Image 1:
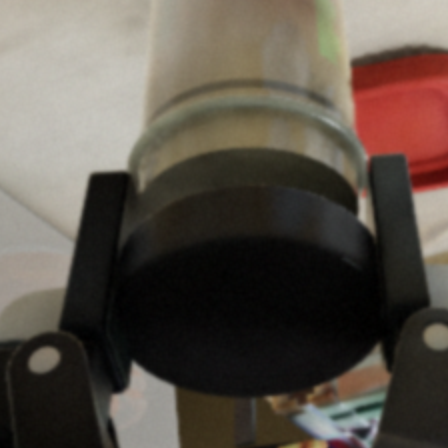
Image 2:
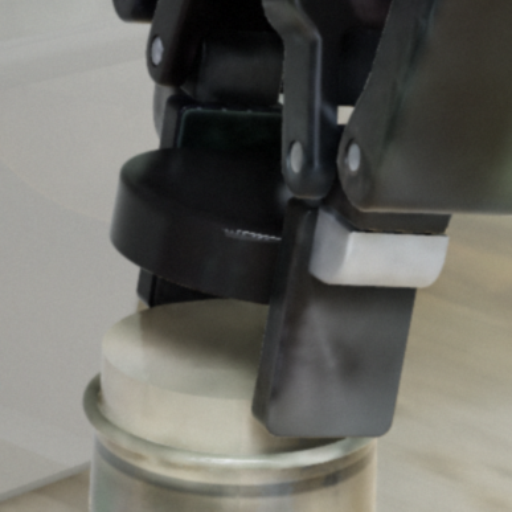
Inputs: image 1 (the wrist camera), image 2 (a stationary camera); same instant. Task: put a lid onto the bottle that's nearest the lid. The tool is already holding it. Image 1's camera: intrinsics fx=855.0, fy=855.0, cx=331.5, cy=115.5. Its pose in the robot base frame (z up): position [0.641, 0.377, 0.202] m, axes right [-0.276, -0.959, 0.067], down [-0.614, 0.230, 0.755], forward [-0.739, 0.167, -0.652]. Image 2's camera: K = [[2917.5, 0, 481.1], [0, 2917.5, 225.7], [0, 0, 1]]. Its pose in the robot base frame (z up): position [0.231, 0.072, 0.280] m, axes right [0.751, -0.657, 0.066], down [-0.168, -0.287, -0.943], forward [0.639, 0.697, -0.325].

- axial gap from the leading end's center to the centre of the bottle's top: 15.5 mm
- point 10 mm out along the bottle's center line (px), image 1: (249, 258)

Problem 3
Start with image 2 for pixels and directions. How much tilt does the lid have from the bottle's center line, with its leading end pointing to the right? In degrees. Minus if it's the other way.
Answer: -7
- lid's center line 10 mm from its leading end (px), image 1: (251, 319)
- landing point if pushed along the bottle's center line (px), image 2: (257, 346)

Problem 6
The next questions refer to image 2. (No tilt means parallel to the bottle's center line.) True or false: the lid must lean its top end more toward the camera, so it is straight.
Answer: True

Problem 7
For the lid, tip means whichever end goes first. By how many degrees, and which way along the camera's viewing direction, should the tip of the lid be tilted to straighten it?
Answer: 3° away from the camera
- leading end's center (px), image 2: (261, 258)
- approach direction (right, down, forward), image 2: [-0.07, 0.94, 0.33]
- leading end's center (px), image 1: (252, 275)
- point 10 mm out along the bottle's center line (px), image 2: (241, 290)

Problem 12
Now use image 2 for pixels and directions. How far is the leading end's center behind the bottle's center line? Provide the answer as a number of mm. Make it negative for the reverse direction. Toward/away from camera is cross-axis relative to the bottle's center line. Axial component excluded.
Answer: +0.5
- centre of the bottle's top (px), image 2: (239, 347)
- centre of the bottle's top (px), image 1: (249, 216)
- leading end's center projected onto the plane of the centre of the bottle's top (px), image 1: (251, 208)

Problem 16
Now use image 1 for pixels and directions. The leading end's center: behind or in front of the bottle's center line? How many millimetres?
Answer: in front, 2.9 mm

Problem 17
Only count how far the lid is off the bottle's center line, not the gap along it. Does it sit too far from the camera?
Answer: No.
